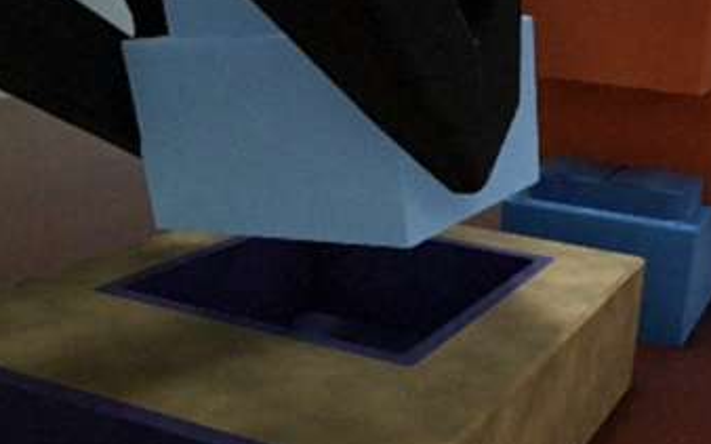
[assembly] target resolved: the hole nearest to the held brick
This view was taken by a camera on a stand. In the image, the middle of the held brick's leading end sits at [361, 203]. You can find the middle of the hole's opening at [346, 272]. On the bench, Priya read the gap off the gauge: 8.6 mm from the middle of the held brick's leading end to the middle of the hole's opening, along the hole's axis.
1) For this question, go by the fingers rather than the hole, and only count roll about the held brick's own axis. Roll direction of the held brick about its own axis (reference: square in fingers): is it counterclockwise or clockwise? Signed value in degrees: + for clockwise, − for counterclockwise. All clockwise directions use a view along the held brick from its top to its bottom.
1.6

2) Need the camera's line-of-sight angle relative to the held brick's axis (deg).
77.9°

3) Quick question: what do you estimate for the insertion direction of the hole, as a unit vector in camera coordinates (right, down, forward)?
[-0.07, 0.92, 0.39]

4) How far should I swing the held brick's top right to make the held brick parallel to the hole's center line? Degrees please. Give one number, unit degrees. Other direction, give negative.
6.0

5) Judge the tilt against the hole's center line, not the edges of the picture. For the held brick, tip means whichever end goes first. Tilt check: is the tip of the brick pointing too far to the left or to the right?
right

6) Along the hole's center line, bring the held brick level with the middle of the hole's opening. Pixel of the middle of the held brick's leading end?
[361, 273]

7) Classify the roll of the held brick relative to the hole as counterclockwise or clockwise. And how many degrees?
Clockwise, 1.4°

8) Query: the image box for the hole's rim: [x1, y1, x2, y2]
[118, 216, 536, 355]

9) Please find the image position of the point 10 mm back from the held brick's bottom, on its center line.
[350, 114]

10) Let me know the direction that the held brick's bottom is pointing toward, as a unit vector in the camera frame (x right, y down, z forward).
[0.04, 0.93, 0.37]

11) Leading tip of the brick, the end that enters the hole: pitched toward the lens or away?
Toward the lens

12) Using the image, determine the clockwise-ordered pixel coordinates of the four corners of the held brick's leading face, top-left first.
[153, 228], [327, 172], [540, 180], [410, 248]
